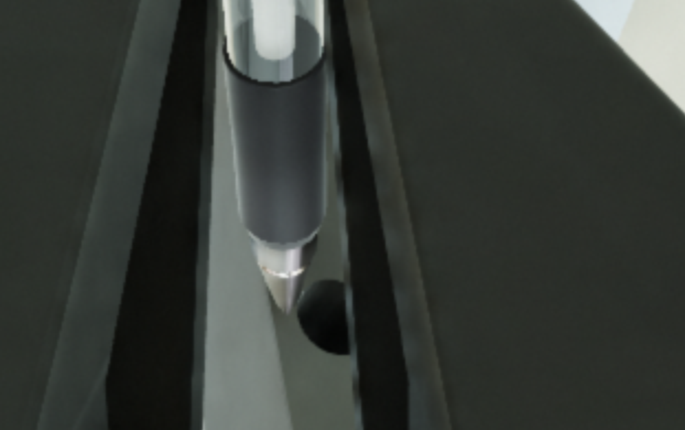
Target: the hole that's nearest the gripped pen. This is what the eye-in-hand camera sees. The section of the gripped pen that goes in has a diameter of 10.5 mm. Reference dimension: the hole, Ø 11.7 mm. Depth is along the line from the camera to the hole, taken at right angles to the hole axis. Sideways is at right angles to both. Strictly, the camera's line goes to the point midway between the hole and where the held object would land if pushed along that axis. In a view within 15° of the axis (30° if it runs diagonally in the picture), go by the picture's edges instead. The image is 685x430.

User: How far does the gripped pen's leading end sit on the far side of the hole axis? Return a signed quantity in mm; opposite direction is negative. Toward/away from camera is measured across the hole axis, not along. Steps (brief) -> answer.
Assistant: Leading end at (287, 312), hole at (336, 316)
Gap along the axis ≈ 1.4 mm
Pushed straight in, it lands at (283, 316)
Its miss has a component of 33.9 px to the near side
Scale that way ≈ 5.98 px/mm
Offset = 33.9 / 5.98 = 5.7 mm
=> -5.7

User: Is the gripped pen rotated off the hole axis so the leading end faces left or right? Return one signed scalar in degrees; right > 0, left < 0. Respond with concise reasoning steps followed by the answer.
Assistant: Leading end at (287, 312)
50 mm back along its center line: (276, 67)
If it were straight, that would be at (451, 106)
The difference has a component of 157.6 px left
At about 9.66 px/mm, that's 157.6 / 9.66 = 16.3 mm
Its tail end leans asin(16.3 / 50) = 19° that way, so its leading end points right
=> 19

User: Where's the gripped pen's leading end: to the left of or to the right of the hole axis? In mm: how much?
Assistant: left, 5.6 mm
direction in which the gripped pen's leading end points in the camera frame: [0.05, 0.56, 0.82]
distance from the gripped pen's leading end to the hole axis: 8.0 mm
